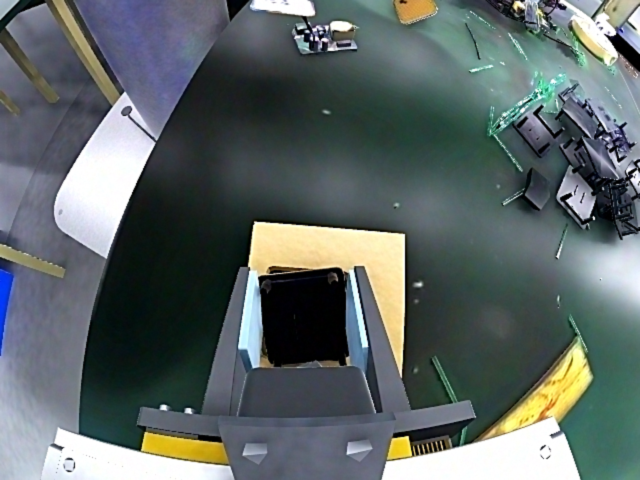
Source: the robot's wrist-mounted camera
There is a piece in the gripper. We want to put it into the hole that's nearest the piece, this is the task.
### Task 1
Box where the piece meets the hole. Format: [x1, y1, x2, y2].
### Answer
[190, 240, 400, 450]
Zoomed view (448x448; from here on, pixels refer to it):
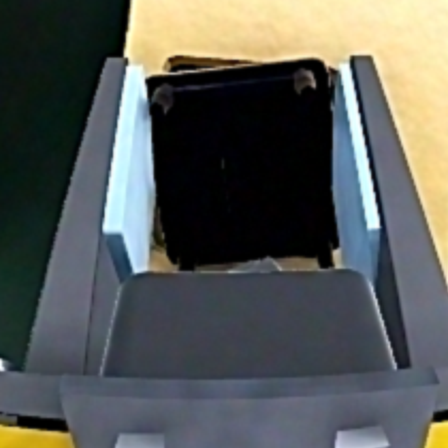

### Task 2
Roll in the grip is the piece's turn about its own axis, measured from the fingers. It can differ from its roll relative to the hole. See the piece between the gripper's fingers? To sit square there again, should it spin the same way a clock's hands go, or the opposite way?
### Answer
It should spin the same way as a clock's hands, by 5.7°.

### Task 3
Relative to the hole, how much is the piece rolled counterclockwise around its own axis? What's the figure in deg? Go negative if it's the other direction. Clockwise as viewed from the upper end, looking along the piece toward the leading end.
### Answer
10.8

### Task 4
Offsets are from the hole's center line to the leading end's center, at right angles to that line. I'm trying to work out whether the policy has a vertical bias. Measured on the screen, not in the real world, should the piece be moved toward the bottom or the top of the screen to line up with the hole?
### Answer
Top

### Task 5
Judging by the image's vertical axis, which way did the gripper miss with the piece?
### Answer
Down

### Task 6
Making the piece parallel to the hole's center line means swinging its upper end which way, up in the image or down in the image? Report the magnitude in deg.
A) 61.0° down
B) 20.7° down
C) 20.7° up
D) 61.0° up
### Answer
C

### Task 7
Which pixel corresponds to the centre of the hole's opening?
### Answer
(245, 159)

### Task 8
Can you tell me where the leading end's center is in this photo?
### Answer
(244, 165)

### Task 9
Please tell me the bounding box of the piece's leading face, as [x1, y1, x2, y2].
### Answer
[138, 54, 344, 263]

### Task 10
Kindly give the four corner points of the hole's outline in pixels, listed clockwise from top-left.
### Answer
(163, 53), (341, 67), (331, 264), (145, 251)

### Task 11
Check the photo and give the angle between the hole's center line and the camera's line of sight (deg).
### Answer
2.9°

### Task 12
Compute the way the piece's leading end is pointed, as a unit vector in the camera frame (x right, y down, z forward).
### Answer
[-0.04, -0.07, 1.00]

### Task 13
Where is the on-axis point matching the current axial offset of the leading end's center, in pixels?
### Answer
(246, 156)

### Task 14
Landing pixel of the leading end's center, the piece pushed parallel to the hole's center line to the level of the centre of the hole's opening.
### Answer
(243, 167)
